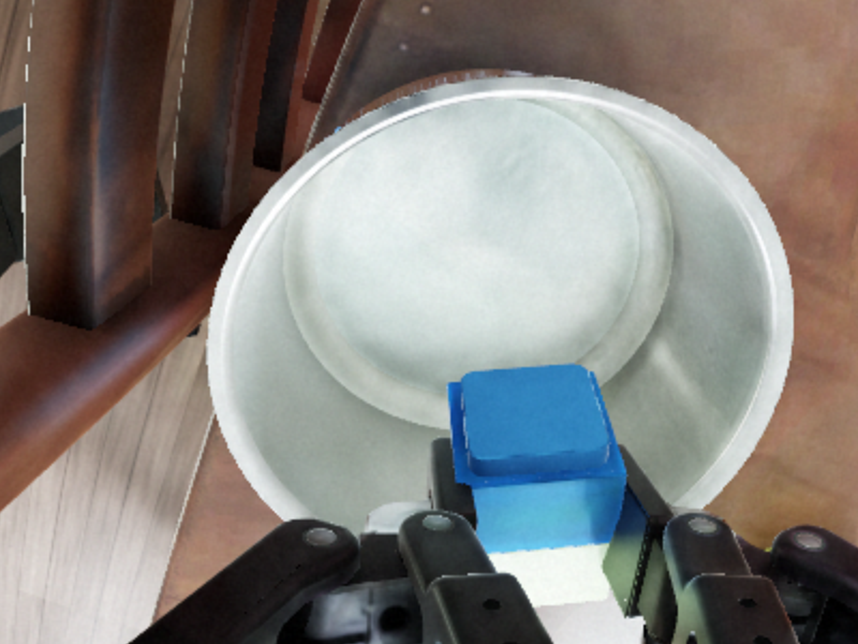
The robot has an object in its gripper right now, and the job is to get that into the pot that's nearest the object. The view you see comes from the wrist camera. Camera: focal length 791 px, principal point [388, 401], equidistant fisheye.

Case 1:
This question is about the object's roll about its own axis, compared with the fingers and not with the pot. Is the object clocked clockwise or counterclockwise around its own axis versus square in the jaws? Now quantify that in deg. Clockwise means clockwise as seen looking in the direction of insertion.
8° counterclockwise
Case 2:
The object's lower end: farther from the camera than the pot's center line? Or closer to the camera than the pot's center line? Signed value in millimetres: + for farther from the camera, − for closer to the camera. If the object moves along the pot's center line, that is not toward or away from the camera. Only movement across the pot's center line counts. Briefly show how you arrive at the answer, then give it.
Leading end at [520, 443], pot at [513, 383]
Gap along the axis ≈ 24.1 mm
Pushed straight in, it lands at [506, 385]
Its miss has a component of 0.5 px farther from the camera
Scale that way ≈ 3.29 px/mm
Offset = 0.5 / 3.29 = 0.2 mm
Answer: 0.2
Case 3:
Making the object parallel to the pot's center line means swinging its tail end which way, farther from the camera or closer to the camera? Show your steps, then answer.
If it were straight, the object would be seen about 38° from end-on
It's seen about 43° from end-on
Its tail end leans 43 - 38 = 5° farther from the camera, so its leading end points closer to the camera
Answer: closer
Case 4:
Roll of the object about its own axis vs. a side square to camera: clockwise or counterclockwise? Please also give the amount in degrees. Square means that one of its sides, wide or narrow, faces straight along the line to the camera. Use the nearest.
8° clockwise
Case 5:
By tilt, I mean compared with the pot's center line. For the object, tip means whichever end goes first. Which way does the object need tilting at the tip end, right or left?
Left
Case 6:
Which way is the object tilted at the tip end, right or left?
Right
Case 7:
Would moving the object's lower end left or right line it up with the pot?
right
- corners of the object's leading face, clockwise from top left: [446, 382], [594, 370], [583, 495], [454, 506]
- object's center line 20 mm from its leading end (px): [532, 507]
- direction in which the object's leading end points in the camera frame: [0.00, -0.63, 0.78]
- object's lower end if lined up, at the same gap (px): [527, 440]
